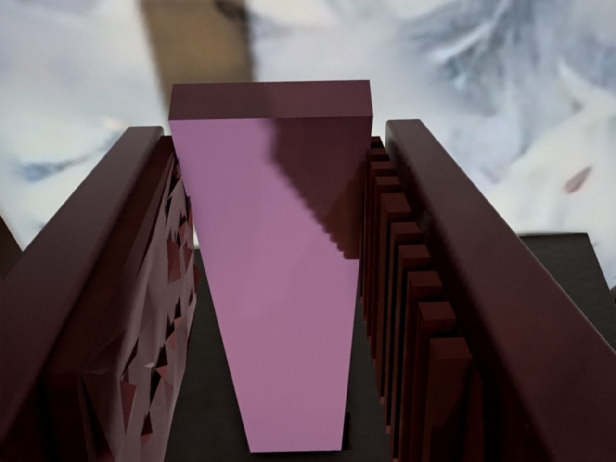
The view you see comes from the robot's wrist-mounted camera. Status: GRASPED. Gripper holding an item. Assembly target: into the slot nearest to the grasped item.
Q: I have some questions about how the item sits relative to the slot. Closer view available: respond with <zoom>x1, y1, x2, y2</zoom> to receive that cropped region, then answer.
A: <zoom>90, 132, 420, 462</zoom>
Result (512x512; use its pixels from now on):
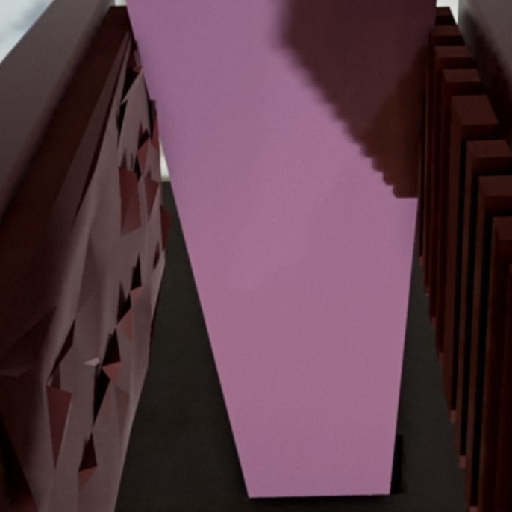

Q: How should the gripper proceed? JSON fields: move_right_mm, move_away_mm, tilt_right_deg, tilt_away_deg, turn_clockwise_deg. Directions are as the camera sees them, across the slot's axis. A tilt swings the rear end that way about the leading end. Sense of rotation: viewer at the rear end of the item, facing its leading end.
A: {"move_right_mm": 1.0, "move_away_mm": 3.9, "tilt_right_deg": 0, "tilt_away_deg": 5, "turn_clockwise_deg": -1}

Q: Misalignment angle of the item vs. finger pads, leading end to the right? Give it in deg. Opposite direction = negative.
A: 1

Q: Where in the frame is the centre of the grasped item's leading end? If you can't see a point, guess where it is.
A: (319, 477)

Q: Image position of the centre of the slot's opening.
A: (325, 467)

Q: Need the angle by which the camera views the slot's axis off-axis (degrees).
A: 24

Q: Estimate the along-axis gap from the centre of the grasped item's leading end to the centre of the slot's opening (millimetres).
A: 5.4

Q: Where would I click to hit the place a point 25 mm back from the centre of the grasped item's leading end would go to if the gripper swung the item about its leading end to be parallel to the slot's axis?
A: (313, 393)

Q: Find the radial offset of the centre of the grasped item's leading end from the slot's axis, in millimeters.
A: 4.0
